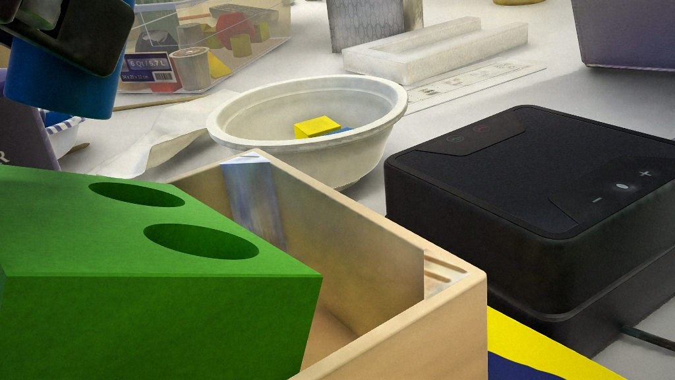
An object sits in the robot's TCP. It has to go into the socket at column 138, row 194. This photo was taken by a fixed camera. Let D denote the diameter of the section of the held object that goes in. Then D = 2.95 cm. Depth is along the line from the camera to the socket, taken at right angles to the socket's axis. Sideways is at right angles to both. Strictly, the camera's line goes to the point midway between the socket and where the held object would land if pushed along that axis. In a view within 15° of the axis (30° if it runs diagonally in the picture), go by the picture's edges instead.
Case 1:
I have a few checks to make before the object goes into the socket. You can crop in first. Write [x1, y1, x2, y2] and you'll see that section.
[0, 0, 300, 300]
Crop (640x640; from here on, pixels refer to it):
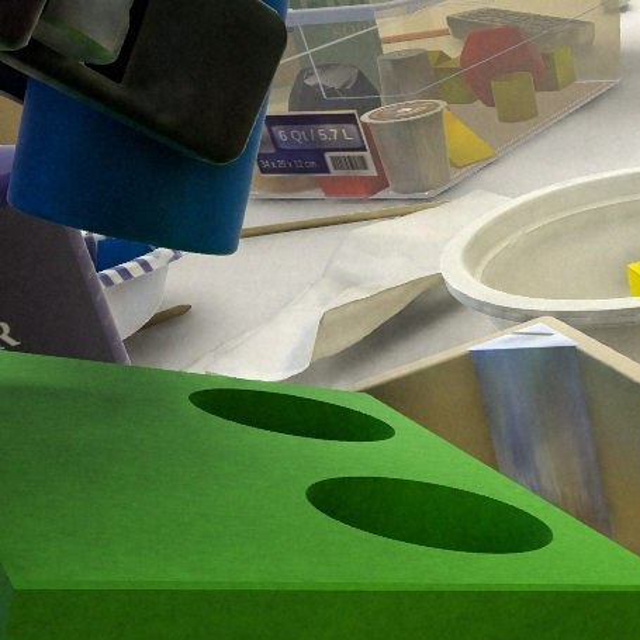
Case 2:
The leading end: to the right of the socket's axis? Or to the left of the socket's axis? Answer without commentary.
left
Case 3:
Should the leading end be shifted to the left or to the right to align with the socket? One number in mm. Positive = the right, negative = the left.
27.1
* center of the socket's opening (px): [295, 414]
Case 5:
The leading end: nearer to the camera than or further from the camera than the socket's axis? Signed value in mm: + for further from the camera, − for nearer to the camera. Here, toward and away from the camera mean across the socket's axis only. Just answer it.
-1.1
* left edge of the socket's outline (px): [188, 396]
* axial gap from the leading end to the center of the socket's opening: 22.1 mm
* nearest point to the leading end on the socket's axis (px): [324, 272]
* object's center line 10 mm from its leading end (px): [139, 161]
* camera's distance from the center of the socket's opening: 19.4 cm
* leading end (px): [125, 231]
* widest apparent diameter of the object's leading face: 236 px
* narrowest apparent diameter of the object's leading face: 19 px
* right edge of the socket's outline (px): [395, 430]
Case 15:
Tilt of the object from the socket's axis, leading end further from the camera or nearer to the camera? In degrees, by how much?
0 deg
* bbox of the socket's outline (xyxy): [188, 388, 395, 441]
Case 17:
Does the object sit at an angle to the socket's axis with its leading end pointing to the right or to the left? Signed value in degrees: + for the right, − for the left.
-1
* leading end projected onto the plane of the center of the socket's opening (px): [97, 382]
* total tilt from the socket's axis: 1 deg
